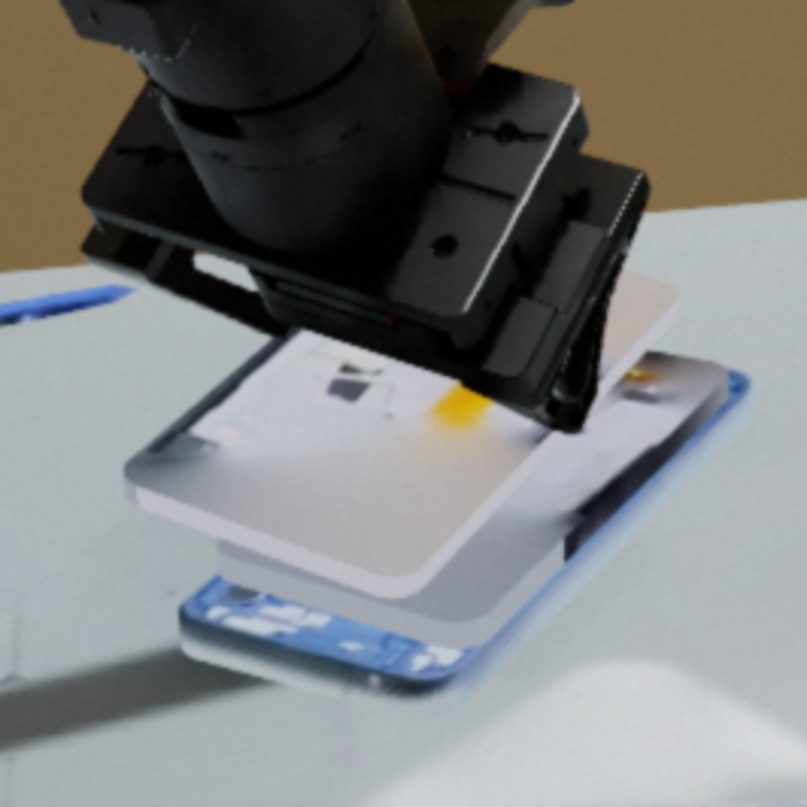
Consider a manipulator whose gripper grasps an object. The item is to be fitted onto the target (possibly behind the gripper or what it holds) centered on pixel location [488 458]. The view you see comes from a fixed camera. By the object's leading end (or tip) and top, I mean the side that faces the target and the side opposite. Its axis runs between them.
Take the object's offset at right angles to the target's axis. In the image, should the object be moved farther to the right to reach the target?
Yes
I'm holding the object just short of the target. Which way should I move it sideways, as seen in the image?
Right.
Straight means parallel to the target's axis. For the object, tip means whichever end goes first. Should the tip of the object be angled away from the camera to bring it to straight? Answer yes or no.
no
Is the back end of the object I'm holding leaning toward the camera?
Yes.
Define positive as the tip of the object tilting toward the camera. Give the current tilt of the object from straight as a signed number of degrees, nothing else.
-8
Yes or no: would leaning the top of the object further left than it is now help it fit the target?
yes
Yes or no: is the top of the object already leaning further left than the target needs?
no
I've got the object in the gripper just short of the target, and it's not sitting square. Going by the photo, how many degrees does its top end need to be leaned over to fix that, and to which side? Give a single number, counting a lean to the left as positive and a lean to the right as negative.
4°
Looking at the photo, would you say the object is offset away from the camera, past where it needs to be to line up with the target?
Yes
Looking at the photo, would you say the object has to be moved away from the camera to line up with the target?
No
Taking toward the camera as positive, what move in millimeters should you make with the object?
8.3 mm
